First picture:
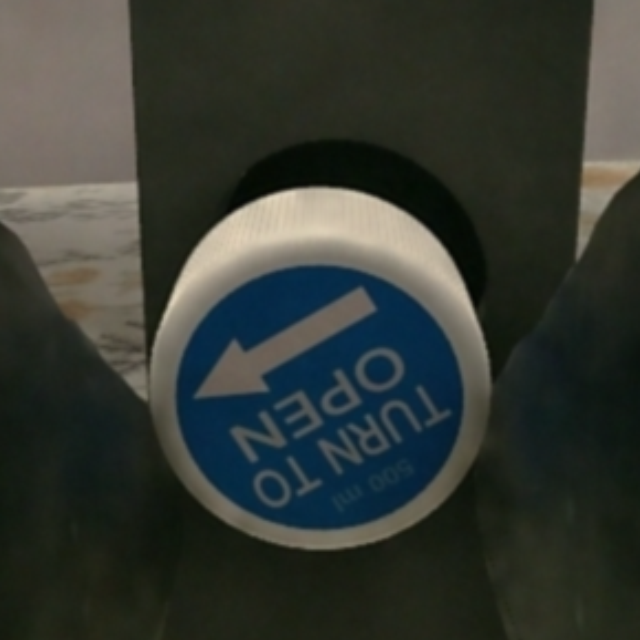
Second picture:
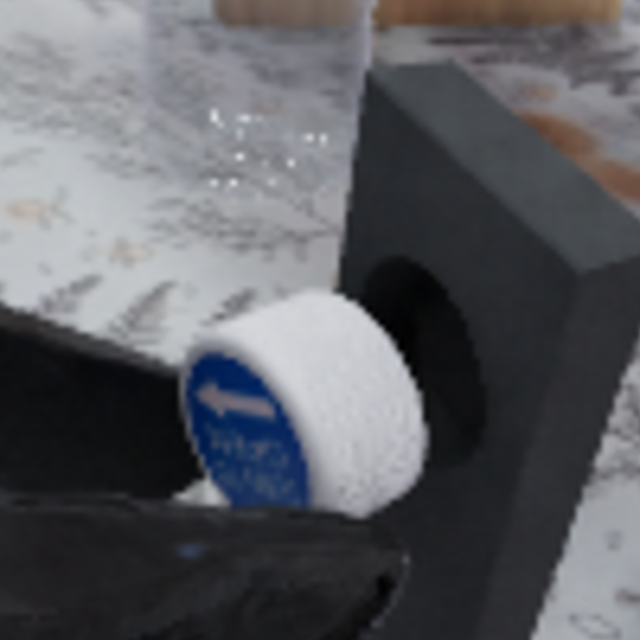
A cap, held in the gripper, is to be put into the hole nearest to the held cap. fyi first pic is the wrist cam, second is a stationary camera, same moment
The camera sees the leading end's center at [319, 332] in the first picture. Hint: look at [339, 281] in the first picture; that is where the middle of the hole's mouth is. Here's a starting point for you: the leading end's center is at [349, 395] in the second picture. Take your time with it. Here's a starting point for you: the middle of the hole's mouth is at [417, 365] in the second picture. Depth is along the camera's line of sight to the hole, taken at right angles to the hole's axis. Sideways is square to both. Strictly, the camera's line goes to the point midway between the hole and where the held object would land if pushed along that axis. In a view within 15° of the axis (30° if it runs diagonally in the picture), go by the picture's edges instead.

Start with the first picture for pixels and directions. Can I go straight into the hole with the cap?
Not yet. Swing the cap's rear end 9 degrees left and 5 degrees away from the camera, pivoting on its leading end. Shift the cap 2 mm toward the camera. Then slide it straight in.
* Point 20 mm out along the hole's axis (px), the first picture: [304, 357]
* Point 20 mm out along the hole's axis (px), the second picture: [280, 411]
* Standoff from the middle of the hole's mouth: 10 mm
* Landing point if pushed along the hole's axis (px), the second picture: [414, 372]
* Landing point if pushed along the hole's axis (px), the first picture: [335, 296]
